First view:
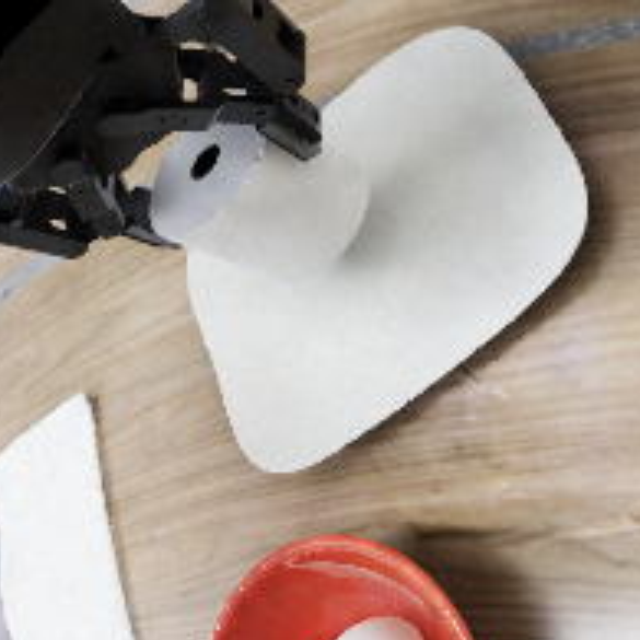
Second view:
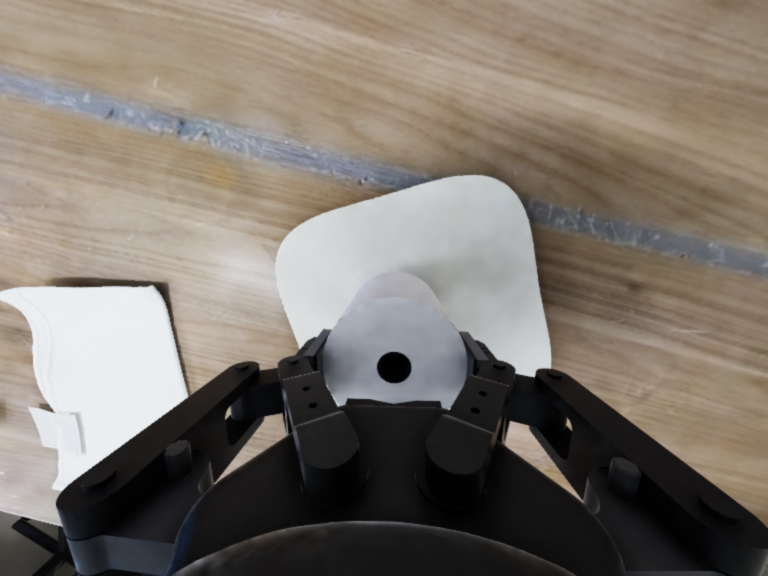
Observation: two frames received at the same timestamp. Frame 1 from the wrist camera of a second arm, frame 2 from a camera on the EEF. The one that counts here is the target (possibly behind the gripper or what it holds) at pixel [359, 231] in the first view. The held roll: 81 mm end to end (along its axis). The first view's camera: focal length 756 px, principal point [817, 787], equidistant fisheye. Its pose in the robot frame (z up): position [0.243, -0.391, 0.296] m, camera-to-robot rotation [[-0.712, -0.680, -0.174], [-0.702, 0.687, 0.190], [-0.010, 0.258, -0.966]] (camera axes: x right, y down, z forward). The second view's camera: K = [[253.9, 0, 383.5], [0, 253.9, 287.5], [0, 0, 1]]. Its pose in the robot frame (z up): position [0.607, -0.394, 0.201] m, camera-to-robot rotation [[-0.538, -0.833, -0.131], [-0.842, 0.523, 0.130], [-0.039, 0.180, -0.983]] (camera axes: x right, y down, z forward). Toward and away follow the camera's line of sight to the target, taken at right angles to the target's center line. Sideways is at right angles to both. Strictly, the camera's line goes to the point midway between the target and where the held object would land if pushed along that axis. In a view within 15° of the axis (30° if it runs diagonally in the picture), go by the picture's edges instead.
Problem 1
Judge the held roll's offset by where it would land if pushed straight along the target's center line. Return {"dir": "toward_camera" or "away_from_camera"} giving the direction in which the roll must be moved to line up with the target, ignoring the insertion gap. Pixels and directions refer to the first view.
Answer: {"dir": "toward_camera"}
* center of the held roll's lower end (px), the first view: [310, 219]
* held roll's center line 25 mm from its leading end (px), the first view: [281, 203]
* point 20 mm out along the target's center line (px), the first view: [338, 216]
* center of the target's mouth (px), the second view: [414, 319]
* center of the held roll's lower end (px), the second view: [395, 315]
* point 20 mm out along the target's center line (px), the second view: [416, 327]
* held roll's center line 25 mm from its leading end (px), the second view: [394, 326]
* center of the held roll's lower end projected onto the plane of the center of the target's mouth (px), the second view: [394, 309]
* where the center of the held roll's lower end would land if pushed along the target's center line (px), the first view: [331, 232]

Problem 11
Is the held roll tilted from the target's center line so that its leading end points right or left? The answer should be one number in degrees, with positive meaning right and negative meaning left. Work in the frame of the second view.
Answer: +1
